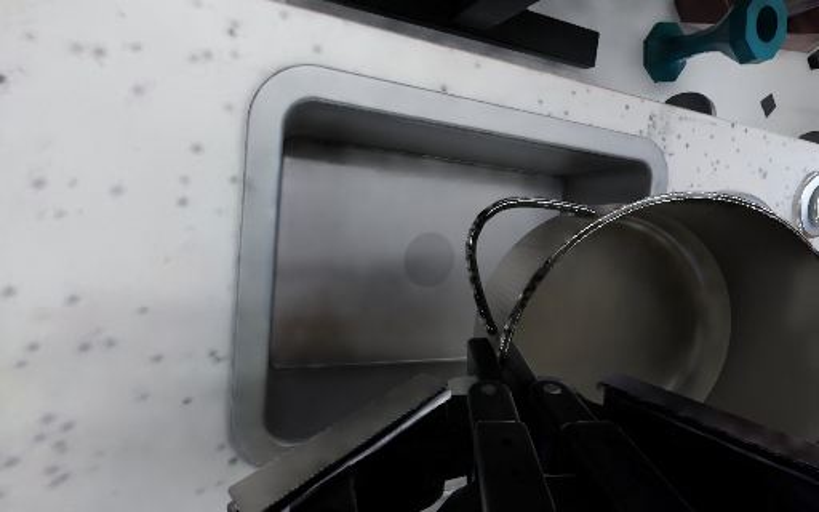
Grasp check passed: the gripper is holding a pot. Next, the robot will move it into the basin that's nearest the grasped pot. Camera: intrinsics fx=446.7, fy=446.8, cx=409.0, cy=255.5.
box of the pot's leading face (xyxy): [483, 219, 692, 428]
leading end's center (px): x=589, y=327
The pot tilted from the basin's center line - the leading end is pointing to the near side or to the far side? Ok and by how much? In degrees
17° to the far side
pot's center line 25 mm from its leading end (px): x=618, y=344
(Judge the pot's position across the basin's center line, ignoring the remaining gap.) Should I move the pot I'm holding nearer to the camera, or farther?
I should move it nearer.
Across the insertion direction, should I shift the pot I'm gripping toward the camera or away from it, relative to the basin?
I should shift it toward the camera.
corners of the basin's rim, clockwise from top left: x=285, y=94, x=655, y=164, x=614, y=406, x=260, y=449
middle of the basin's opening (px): x=487, y=286
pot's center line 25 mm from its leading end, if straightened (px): x=634, y=344
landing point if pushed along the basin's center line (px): x=528, y=303
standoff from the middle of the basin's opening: 46.1 mm
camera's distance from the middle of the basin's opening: 24.7 cm
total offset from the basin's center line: 31.1 mm
